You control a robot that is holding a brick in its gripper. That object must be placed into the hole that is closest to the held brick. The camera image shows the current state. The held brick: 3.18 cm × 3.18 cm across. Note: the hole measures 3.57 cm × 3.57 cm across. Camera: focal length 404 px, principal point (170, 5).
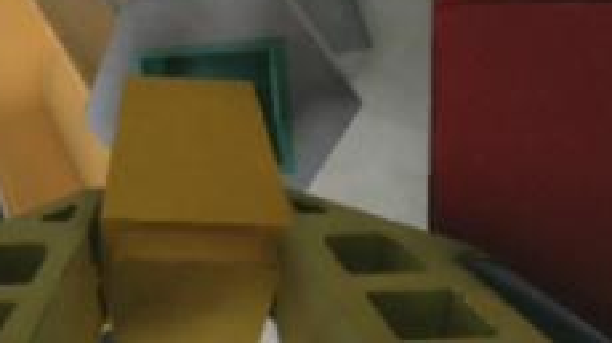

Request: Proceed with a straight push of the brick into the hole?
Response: No. Tilt the brick's back end 9° left and 8° toward the camera, pivoting on its leading end. Twist it 13° counterclockwise, as seen from its back end. Move the brick 7.1 mm right. Then push it straight in.
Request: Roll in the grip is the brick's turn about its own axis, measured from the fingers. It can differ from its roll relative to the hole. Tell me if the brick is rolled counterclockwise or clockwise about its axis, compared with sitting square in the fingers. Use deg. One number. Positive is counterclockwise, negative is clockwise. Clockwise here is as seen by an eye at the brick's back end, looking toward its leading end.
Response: -5
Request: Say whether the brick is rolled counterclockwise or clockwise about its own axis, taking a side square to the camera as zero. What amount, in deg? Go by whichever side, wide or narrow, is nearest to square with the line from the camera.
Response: Clockwise, 6°
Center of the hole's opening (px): (212, 112)
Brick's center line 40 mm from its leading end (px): (190, 290)
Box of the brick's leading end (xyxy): [122, 74, 252, 172]
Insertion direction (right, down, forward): [0.15, -0.30, 0.94]
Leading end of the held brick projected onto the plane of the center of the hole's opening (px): (186, 111)
